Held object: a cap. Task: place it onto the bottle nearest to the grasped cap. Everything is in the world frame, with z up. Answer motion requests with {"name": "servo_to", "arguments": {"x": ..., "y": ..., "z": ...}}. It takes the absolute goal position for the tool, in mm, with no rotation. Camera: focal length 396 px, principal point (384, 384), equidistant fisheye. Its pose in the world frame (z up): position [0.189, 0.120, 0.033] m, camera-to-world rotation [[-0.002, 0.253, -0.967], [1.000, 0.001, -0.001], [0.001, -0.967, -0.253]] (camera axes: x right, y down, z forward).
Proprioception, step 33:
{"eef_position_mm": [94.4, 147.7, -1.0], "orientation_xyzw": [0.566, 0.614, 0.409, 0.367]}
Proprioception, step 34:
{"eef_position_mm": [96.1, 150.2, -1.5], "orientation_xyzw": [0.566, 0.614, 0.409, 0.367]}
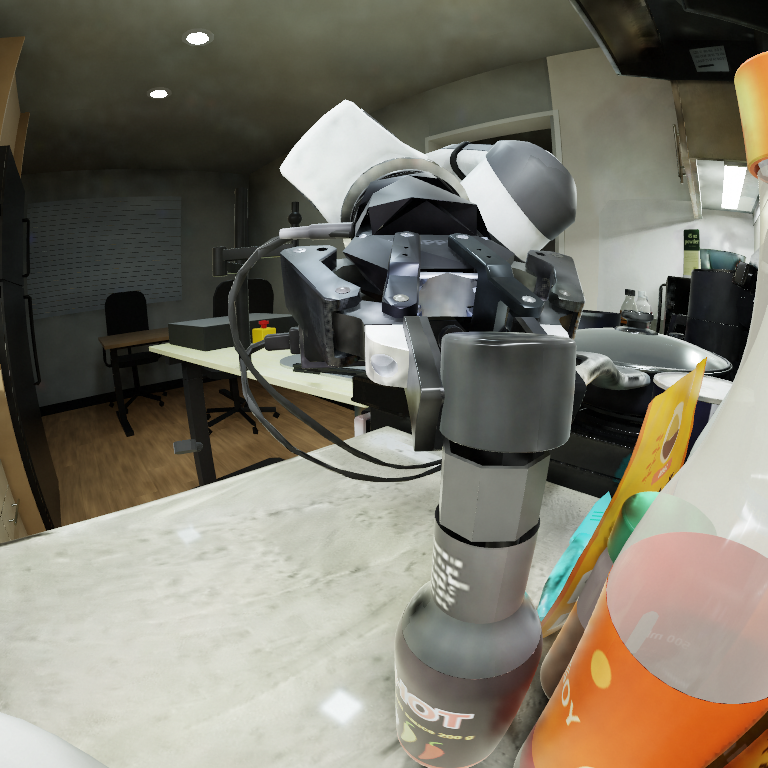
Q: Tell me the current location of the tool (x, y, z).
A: [96.1, 150.2, -1.5]
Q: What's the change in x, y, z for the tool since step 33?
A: [1.7, 2.5, -0.5]
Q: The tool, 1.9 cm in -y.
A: {"name": "servo_to", "arguments": {"x": 96.1, "y": 131.2, "z": -1.5}}
